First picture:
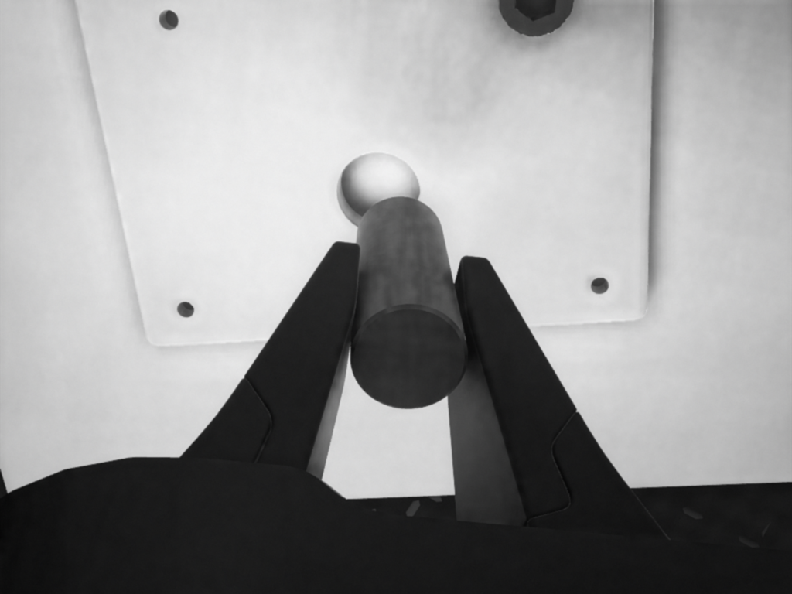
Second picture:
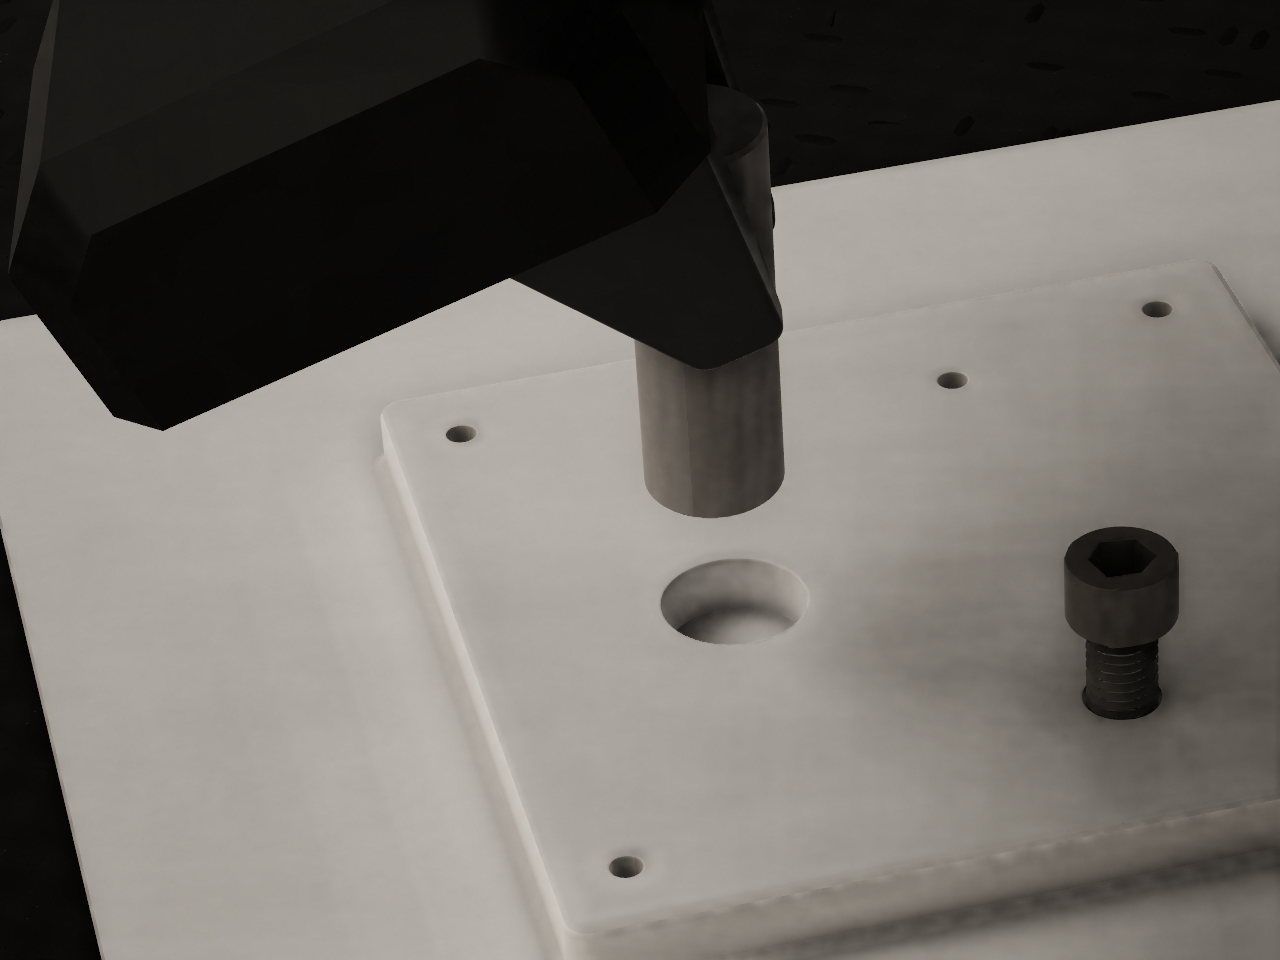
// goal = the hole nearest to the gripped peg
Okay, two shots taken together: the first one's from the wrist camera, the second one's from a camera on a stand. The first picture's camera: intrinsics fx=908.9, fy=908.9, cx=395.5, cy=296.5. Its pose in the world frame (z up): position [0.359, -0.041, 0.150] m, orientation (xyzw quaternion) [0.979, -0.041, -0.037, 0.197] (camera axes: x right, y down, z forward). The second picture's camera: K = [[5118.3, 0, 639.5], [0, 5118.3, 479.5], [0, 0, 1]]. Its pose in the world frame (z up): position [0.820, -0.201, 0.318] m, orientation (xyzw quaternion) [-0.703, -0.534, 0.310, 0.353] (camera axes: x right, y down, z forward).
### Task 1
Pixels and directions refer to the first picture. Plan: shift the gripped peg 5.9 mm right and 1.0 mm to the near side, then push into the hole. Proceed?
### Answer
Not yet. That move goes the wrong way. Swing the gripped peg's back end 5° left, pivoting on its leading end. Shift the gripped peg 5.9 mm left and 1.0 mm to the near side. Then guide it straight in.
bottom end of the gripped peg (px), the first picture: x=399, y=237
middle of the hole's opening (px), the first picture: x=378, y=193
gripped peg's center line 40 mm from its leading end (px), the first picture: x=406, y=330
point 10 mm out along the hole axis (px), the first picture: x=374, y=207
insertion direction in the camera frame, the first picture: [0.06, -0.39, 0.92]
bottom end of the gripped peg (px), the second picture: x=714, y=476
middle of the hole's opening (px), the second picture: x=734, y=600
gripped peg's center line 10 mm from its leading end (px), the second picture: x=710, y=407
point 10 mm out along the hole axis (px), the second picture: x=730, y=530
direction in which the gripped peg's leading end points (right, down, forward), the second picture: [0.06, 0.78, 0.62]
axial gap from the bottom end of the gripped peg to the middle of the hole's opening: 21.5 mm
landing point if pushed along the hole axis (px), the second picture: x=723, y=629
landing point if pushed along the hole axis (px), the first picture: x=405, y=203
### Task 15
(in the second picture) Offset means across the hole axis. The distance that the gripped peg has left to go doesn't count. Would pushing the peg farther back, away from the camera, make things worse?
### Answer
No
